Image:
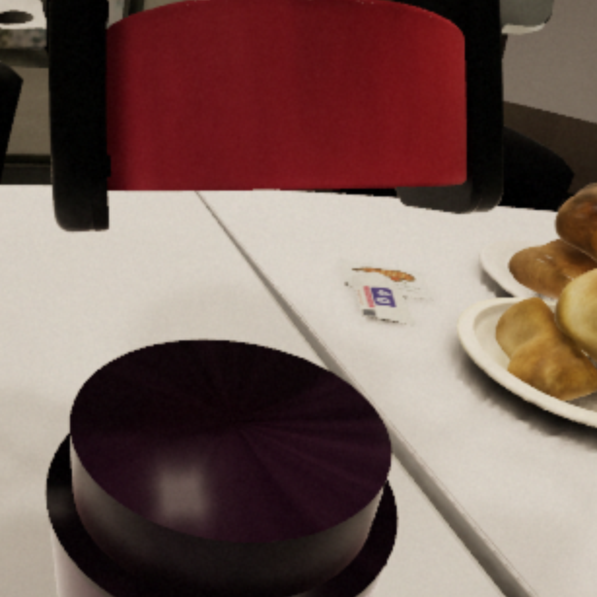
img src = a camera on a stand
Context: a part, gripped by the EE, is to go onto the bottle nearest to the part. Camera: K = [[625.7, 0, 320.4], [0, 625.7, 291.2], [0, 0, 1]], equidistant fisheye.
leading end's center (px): (281, 181)
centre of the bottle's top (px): (233, 421)
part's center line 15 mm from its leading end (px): (280, 72)
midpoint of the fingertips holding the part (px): (283, 229)
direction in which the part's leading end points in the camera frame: [0.01, 0.98, 0.21]
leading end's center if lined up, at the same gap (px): (263, 218)
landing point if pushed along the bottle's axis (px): (252, 354)
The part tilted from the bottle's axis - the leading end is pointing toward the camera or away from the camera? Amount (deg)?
12.4 degrees toward
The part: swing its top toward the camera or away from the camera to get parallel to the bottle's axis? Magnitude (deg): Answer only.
12.4 degrees toward
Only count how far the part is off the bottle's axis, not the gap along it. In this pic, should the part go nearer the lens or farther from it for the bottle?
Nearer
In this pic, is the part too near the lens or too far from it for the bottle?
Too far
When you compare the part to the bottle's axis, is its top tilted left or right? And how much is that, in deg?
10.5 degrees left
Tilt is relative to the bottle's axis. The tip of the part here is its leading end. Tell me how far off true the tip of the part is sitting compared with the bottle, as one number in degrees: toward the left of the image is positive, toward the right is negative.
-10.5°
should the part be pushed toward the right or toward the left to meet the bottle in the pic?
toward the left
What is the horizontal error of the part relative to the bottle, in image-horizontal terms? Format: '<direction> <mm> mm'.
right 1 mm
